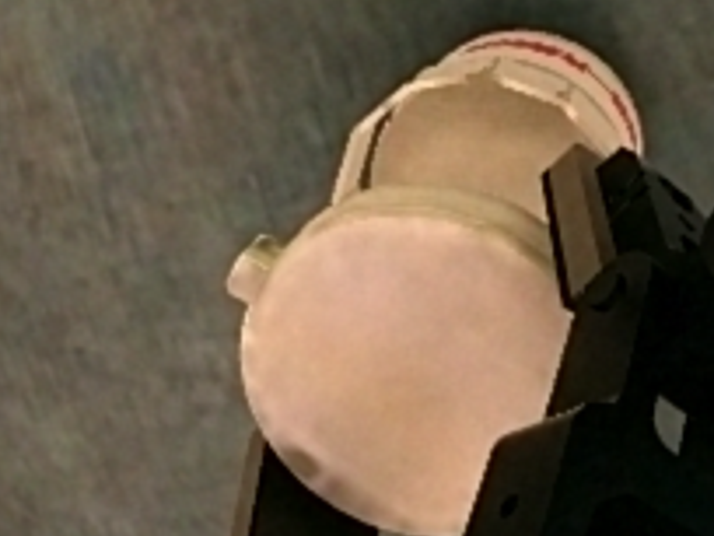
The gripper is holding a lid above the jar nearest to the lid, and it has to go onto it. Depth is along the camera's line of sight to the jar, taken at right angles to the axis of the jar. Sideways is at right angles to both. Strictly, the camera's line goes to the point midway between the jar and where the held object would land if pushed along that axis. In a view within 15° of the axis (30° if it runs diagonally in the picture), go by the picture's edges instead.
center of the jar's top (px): [478, 220]
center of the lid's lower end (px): [438, 346]
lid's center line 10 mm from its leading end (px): [424, 376]
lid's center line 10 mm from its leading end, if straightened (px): [421, 377]

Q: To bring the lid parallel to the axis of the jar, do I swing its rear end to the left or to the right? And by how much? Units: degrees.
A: 1° left

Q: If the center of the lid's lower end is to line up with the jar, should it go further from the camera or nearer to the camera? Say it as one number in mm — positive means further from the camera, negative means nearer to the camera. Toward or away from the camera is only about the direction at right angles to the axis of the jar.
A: -9.4

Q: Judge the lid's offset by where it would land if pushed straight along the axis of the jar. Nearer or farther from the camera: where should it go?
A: nearer

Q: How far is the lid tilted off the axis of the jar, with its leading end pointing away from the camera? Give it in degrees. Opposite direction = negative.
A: 2
